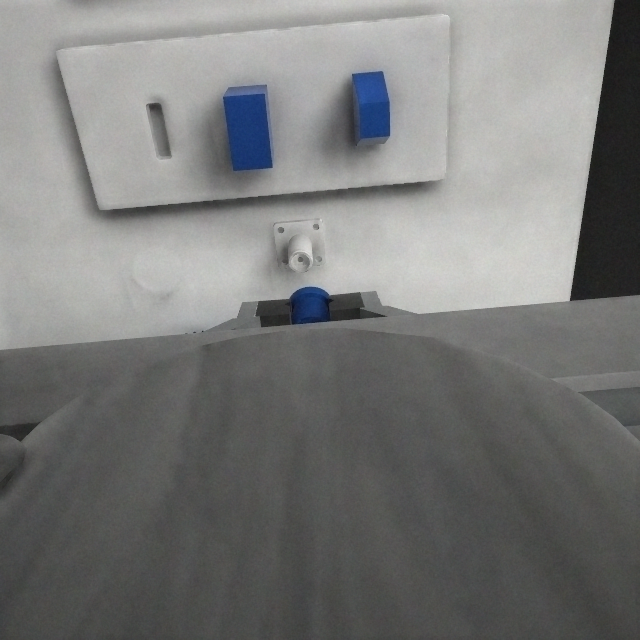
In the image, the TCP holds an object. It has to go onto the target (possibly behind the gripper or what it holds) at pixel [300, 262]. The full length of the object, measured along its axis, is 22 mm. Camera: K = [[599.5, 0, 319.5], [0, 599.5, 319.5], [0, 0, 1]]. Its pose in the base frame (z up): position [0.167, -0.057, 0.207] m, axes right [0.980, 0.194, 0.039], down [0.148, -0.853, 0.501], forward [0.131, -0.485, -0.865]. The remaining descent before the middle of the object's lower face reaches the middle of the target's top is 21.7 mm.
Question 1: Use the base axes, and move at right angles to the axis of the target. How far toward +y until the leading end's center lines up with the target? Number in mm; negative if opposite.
3.4
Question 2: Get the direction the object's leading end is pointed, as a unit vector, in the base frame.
[-0.04, 0.15, -0.99]
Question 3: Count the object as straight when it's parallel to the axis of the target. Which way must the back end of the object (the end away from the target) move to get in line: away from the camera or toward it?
Toward it
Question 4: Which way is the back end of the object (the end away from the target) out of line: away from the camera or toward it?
Away from the camera
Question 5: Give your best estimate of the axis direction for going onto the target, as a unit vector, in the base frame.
[0.00, 0.00, -1.00]
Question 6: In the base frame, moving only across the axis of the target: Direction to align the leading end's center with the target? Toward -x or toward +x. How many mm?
-x, 3.4 mm
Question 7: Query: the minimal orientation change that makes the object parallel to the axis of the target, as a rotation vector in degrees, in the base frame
[-9, -2, 0]
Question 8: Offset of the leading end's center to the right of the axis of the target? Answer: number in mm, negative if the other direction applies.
2.5
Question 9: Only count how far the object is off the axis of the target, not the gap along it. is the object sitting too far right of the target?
yes
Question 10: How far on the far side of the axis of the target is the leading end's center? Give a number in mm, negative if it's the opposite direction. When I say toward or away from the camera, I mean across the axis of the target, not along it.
4.1
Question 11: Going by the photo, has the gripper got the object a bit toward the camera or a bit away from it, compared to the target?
A bit away from the camera, 4.1 mm.
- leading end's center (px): [310, 303]
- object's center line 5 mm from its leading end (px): [310, 313]
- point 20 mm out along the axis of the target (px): [301, 289]
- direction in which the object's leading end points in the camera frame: [-0.05, -0.63, 0.78]
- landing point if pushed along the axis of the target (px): [308, 273]
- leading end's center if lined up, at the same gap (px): [301, 292]
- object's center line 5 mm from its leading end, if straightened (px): [310, 311]
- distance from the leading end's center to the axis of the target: 4.8 mm
